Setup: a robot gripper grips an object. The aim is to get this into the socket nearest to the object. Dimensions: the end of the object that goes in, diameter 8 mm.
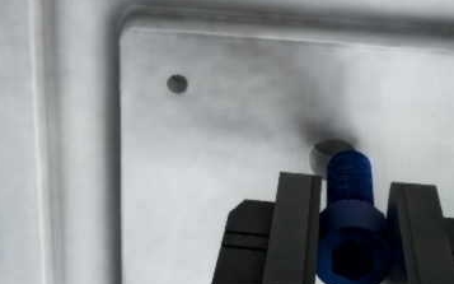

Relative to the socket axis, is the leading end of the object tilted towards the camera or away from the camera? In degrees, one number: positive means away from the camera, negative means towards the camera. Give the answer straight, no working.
1
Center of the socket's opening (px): x=333, y=160
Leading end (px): x=349, y=169
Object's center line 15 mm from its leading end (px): x=350, y=214
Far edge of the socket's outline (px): x=333, y=181
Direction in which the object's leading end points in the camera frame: [0.08, -0.40, 0.91]
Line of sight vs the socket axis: 30 deg
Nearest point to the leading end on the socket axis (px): x=333, y=171
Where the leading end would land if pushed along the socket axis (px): x=348, y=158
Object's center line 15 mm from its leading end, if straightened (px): x=349, y=216
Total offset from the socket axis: 0.28 cm
